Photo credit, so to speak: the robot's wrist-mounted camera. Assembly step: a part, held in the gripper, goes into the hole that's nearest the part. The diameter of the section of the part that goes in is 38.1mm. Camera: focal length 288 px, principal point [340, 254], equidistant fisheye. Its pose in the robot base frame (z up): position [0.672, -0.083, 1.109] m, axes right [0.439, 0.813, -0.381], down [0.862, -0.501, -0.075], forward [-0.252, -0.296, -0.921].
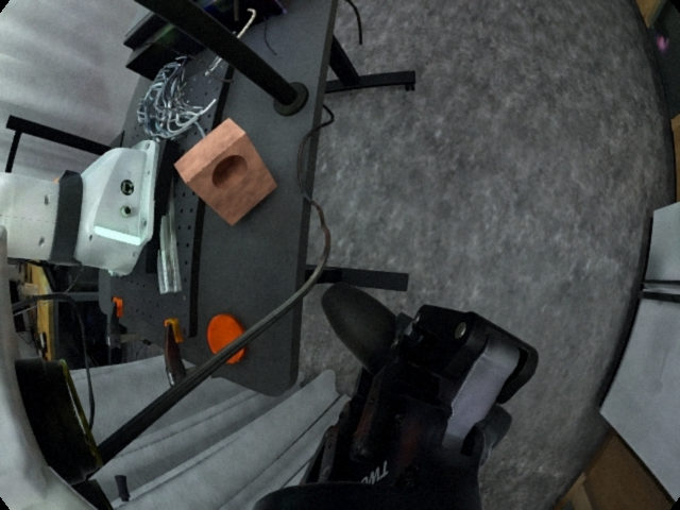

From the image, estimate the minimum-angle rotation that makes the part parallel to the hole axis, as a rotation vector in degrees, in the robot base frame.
[-5, 16, -7]
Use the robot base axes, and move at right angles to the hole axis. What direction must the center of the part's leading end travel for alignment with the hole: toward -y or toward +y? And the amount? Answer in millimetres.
+y, 2.8 mm
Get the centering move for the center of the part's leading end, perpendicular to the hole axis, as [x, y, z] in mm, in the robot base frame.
[-0.9, 2.8, -1.1]
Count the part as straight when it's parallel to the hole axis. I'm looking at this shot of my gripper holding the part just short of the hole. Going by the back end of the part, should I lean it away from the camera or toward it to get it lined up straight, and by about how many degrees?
Away from the camera, 18°
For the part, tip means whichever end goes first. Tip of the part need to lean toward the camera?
Yes
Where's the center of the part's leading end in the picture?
[333, 294]
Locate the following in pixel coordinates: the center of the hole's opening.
[230, 172]
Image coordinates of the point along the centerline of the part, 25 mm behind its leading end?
[354, 315]
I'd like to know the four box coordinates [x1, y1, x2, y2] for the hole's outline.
[212, 155, 247, 189]
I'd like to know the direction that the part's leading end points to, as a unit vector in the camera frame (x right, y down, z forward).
[-0.60, -0.53, 0.60]
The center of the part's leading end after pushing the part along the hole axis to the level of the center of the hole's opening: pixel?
[227, 174]
